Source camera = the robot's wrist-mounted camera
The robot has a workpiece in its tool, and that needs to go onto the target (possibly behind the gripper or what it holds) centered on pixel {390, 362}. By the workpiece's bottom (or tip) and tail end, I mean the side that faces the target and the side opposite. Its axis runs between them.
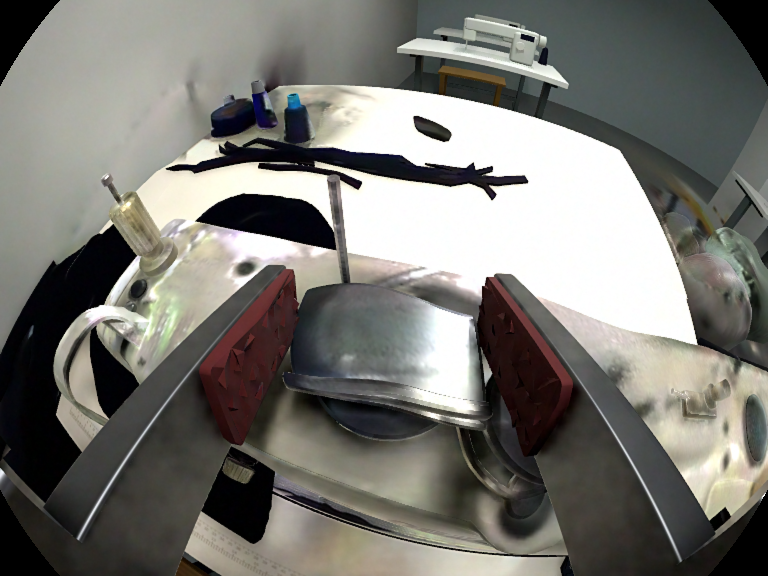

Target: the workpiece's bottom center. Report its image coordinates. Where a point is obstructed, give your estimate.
x=390, y=348
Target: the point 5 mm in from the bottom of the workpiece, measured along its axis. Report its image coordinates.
x=391, y=339
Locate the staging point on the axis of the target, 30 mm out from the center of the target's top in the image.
x=394, y=298
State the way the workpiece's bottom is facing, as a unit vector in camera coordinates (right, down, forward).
[-0.01, 0.56, 0.83]
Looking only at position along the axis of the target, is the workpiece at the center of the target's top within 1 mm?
no
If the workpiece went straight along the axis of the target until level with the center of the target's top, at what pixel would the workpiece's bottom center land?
x=389, y=355
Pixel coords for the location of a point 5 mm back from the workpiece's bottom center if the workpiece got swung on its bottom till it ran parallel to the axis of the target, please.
x=390, y=339
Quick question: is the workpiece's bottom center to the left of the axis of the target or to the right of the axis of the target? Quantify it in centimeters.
left, 0.02 cm
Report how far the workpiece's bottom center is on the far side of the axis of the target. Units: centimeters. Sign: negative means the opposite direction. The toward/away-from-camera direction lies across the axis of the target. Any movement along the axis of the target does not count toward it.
+0.18
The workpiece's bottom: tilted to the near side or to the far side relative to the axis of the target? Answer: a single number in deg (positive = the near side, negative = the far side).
-1
